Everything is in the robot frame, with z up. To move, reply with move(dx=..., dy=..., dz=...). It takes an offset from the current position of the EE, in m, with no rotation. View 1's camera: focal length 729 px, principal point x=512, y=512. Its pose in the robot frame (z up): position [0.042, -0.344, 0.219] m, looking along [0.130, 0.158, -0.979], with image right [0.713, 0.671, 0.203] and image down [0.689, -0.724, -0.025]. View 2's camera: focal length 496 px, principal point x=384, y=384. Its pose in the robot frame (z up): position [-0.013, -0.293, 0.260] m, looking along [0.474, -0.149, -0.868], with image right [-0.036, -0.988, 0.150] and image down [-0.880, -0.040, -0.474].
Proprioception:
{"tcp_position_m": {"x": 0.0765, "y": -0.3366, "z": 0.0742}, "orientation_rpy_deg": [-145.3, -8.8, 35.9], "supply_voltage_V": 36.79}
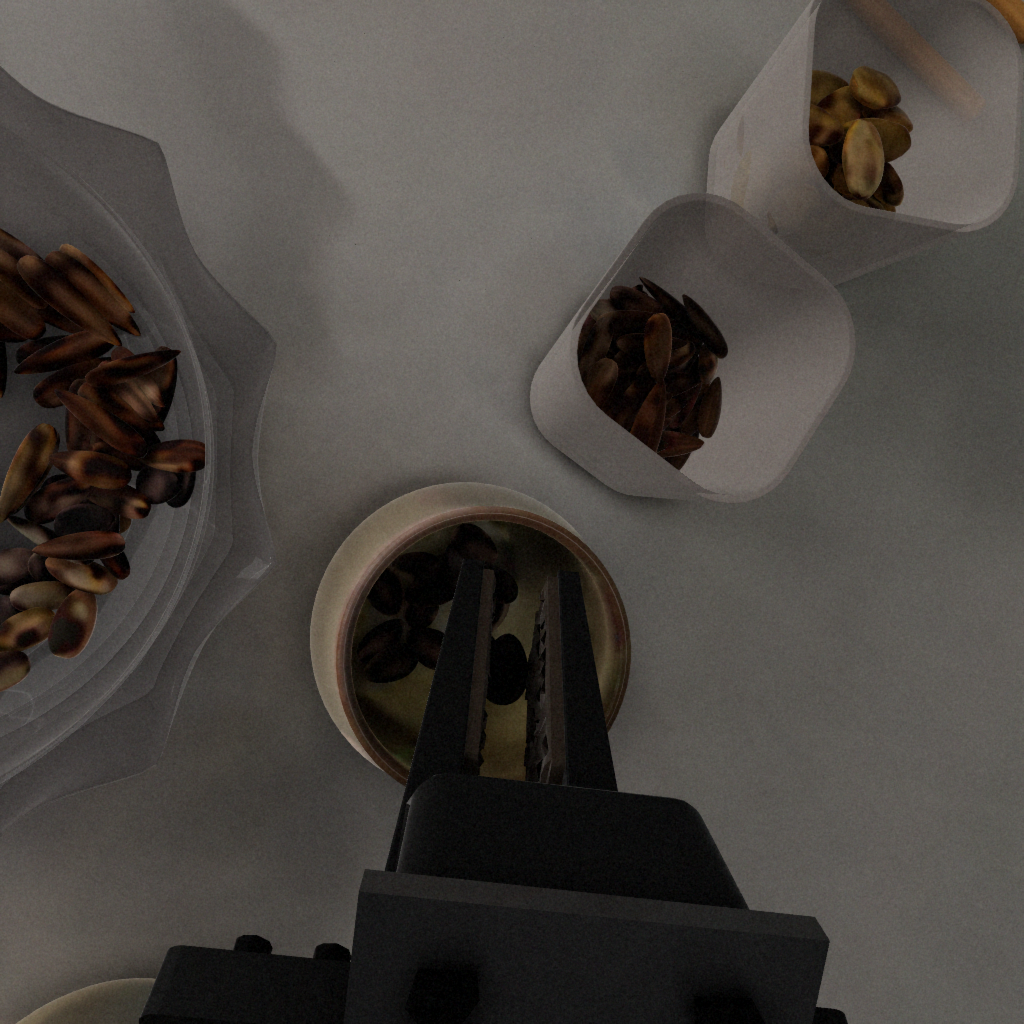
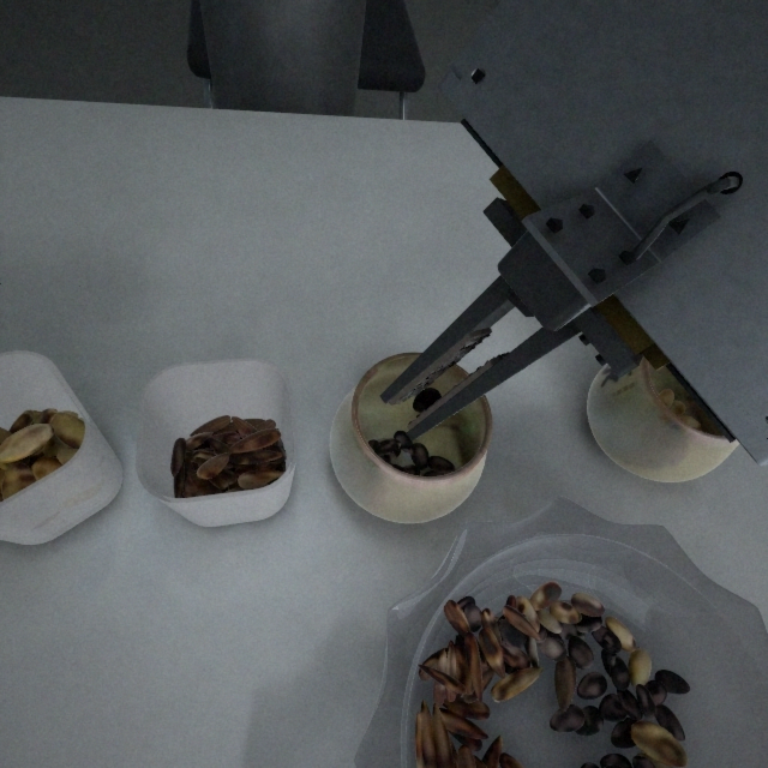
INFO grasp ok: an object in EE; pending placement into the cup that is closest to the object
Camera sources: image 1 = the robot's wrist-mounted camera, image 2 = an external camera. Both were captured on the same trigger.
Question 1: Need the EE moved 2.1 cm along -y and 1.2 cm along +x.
move(dx=0.0120, dy=-0.0210, dz=0.0000)
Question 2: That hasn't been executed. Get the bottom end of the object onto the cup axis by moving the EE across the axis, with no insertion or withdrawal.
move(dx=-0.0024, dy=-0.0001, dz=0.0000)
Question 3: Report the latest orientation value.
[-145.3, -8.8, 35.9]
